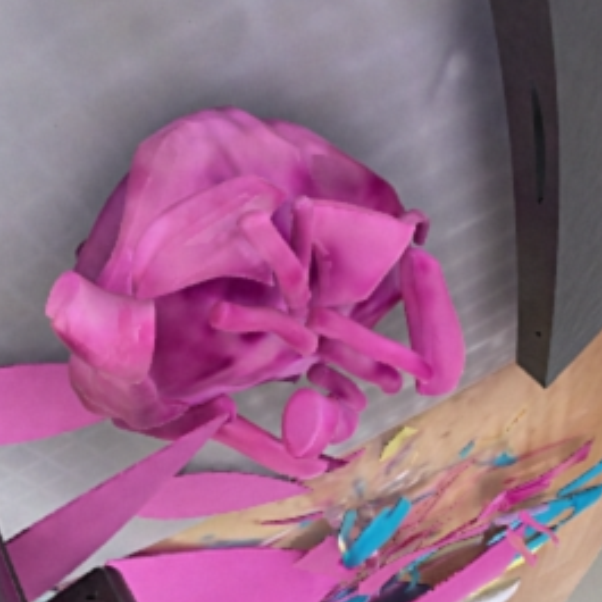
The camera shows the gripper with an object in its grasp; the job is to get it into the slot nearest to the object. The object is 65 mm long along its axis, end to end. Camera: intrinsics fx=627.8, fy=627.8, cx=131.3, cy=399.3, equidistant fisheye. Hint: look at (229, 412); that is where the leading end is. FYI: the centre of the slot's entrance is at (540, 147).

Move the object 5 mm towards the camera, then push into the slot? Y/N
No. That move goes the wrong way. Shift the object 5 mm away from the camera. Then slide it straight in.

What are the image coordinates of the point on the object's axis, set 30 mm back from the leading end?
(56, 547)

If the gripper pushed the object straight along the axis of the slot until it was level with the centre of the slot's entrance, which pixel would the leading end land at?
(552, 133)
